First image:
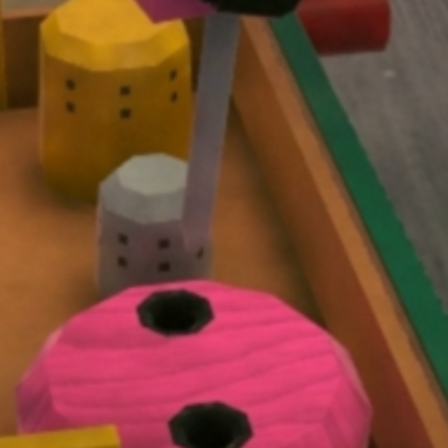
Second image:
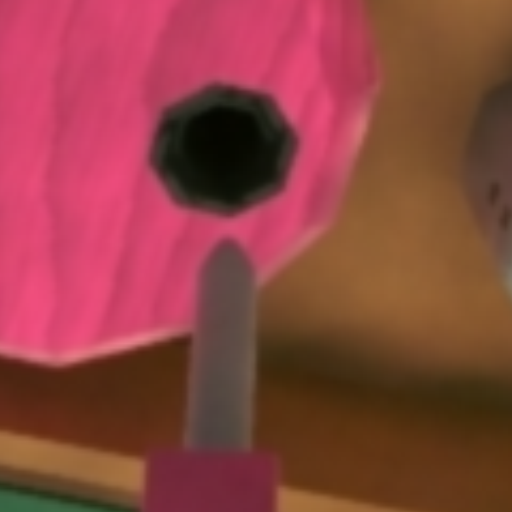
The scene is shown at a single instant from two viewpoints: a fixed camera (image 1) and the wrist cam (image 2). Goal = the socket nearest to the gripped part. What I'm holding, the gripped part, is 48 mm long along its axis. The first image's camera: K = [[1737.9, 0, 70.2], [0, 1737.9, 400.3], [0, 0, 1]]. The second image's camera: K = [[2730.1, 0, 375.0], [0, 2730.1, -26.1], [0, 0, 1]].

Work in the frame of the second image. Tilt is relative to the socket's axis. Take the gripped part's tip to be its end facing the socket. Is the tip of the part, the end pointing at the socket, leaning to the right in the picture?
Yes

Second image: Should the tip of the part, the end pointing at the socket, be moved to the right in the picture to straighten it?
No

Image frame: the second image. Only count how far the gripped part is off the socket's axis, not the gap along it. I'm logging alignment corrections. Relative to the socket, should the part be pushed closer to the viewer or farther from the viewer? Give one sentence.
It should be pushed closer to the viewer.
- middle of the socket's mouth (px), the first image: (174, 312)
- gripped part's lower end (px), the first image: (192, 250)
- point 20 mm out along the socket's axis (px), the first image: (176, 186)
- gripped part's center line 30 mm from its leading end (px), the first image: (218, 53)
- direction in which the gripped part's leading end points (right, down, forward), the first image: [-0.05, 0.72, 0.69]
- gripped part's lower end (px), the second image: (228, 245)
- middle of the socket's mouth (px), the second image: (223, 150)
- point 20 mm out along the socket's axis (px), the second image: (243, 292)
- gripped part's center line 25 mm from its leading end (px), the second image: (216, 469)
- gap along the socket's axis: 9.5 mm
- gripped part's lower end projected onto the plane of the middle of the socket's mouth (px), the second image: (219, 180)
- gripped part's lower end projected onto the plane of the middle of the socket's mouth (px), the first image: (191, 308)

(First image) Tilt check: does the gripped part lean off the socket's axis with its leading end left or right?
left

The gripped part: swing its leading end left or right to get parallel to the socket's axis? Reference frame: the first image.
right
